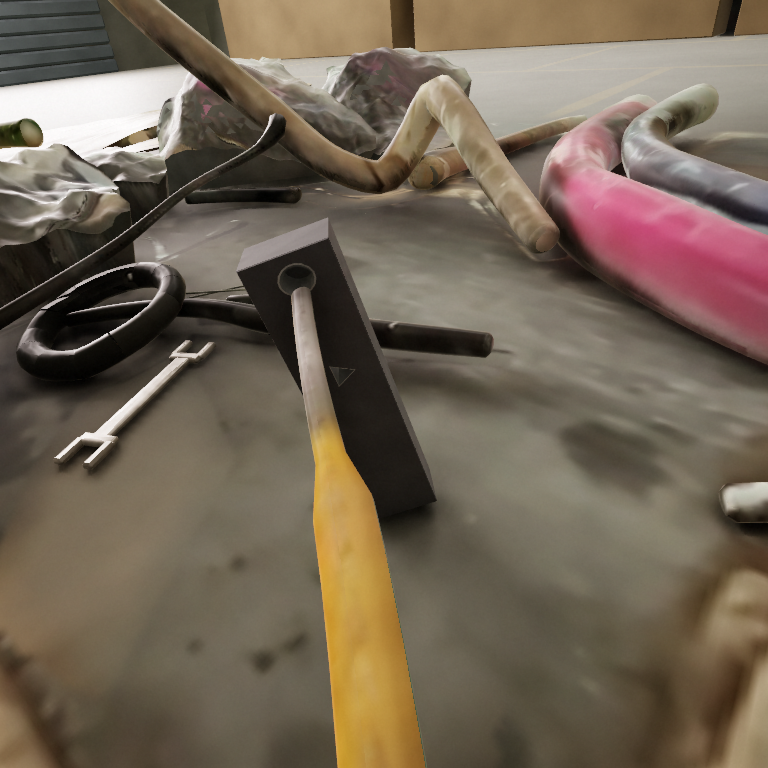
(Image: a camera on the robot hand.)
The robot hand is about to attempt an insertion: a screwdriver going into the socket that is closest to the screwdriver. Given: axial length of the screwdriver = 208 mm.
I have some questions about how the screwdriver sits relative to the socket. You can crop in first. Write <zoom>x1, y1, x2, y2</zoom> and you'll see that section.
<zoom>220, 230, 350, 360</zoom>
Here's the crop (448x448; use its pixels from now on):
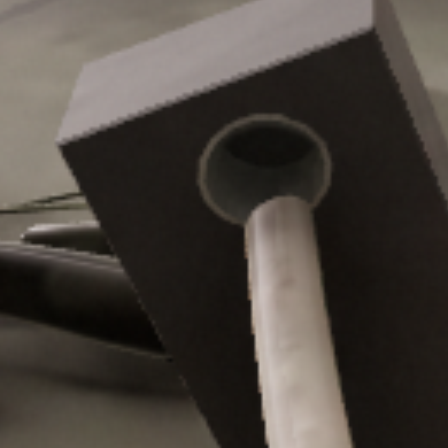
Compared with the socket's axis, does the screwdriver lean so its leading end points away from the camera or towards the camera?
Towards
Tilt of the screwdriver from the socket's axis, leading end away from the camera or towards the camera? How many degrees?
Towards, 7.5°
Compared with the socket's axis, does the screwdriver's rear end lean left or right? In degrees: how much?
Right, 7.8°
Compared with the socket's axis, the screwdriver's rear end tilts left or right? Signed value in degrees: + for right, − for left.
7.8
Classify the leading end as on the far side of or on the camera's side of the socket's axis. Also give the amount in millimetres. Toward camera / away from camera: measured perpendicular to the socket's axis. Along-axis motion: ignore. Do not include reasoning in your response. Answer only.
Far side, 1.6 mm
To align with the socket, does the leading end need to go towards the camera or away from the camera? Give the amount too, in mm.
Towards, 1.6 mm
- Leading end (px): [278, 216]
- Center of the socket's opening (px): [264, 172]
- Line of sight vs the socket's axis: 23.2°
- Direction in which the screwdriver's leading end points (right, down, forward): [-0.20, -0.67, 0.72]
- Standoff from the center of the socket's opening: 3.8 mm
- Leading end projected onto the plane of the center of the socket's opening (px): [280, 195]
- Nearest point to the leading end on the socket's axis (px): [262, 193]
